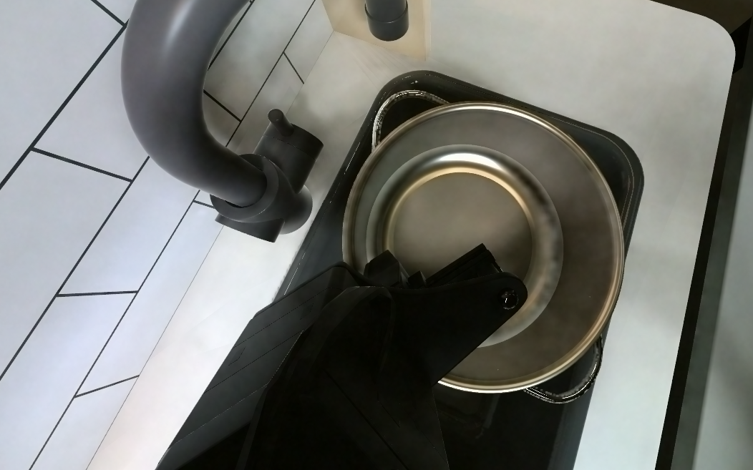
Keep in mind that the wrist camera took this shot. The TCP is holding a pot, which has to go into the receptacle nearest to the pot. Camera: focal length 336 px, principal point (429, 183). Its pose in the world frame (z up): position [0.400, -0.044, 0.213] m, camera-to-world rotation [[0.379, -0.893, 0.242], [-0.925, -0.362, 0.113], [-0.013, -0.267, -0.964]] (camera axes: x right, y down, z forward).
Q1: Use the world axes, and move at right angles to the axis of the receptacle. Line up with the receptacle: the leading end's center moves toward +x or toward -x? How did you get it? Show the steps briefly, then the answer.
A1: Move to the right ≈ -6.0 mm, along [0.38, -0.93, 0.00]
Move toward the bottom of the picture ≈ 17.3 mm, along [-0.93, -0.38, 0.00]
x: -6.0 × 0.38 + 17.3 × -0.93 = -18.4 mm
=> -x

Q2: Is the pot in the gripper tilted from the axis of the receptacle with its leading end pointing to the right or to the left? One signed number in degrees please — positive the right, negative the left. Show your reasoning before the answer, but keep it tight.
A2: Leading end at (463, 240)
50 mm back along its center line: (488, 233)
If it were straight, that would be at (473, 228)
The difference has a component of 14.5 px to the right
At about 2.34 px/mm, that's 14.5 / 2.34 = 6.2 mm
Its tail end leans asin(6.2 / 50) = 7° that way, so its leading end points to the left
=> -7

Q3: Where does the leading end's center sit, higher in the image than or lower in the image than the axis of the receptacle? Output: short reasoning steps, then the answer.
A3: Leading end at (463, 240), receptacle at (453, 271)
Gap along the axis ≈ 6.2 mm
Pushed straight in, it lands at (462, 241)
Its miss has a component of 30.3 px toward the top of the picture
Scale that way ≈ 1.75 px/mm
Offset = 30.3 / 1.75 = 17.3 mm
=> Higher

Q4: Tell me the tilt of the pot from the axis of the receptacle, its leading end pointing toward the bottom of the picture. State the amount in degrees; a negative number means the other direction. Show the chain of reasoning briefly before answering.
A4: Leading end at (463, 240)
50 mm back along its center line: (488, 233)
If it were straight, that would be at (473, 228)
The difference has a component of 5.0 px toward the bottom of the picture
At about 2.34 px/mm, that's 5.0 / 2.34 = 2.1 mm
Its tail end leans asin(2.1 / 50) = 2° that way, so its leading end points toward the top of the picture
=> -2

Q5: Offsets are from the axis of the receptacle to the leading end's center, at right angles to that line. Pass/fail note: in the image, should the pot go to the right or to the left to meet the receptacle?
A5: To the left

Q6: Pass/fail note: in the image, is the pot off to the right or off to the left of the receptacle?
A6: Off to the right

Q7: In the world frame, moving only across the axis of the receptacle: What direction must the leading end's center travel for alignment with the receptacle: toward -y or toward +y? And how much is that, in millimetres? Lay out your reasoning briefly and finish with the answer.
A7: Move to the right ≈ -6.0 mm, along [0.38, -0.93, 0.00]
Move toward the bottom of the picture ≈ 17.3 mm, along [-0.93, -0.38, 0.00]
y: -6.0 × -0.93 + 17.3 × -0.38 = -1.0 mm
=> 1.0 mm -y

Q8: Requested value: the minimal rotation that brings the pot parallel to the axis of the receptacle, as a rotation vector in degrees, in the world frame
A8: [-8, 0, 0]

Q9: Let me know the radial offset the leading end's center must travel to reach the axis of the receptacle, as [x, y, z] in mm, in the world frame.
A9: [-18.3, -1.0, 0.0]

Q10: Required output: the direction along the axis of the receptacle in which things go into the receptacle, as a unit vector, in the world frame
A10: [0.00, 0.00, -1.00]

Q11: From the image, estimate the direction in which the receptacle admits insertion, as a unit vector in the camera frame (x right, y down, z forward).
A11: [0.01, 0.27, 0.96]

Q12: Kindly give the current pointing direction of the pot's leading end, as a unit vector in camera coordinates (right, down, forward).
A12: [-0.11, 0.22, 0.97]

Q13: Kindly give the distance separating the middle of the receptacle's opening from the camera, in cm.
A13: 20.0 cm

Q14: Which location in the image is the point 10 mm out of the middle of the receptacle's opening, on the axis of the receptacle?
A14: (454, 271)

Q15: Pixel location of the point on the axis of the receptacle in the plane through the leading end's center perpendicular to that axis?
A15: (453, 271)

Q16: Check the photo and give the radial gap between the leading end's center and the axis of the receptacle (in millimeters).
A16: 18.3
